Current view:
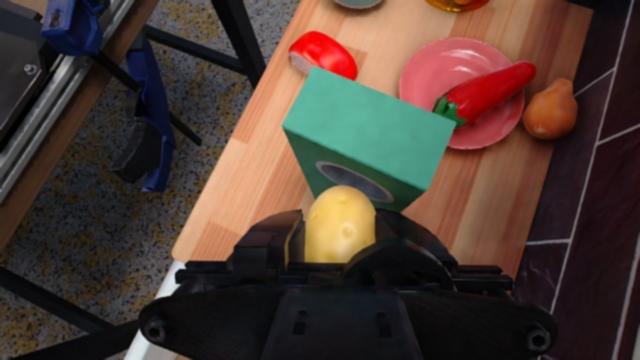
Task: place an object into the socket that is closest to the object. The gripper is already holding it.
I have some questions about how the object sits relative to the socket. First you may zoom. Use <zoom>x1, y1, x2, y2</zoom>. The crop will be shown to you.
<zoom>240, 140, 430, 330</zoom>
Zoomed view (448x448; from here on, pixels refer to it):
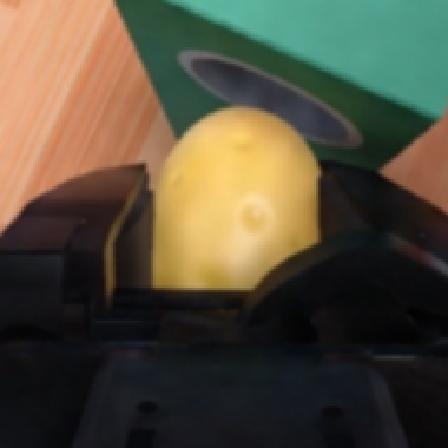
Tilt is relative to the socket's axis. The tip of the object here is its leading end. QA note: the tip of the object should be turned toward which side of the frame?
Right
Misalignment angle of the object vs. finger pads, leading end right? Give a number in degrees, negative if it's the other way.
4
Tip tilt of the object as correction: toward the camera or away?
As correction, the tip should be tilted 2° toward the camera.
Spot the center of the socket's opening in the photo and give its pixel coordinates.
(268, 101)
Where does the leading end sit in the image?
(245, 108)
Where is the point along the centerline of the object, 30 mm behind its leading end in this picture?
(235, 273)
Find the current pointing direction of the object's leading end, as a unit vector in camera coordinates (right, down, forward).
[0.08, -0.97, 0.24]
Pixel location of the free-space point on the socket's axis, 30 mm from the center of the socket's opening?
(197, 249)
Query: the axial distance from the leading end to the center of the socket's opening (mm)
3.0 mm
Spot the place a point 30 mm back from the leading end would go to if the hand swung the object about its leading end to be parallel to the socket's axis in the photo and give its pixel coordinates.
(173, 256)
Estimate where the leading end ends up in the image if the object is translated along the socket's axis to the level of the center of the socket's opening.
(252, 94)
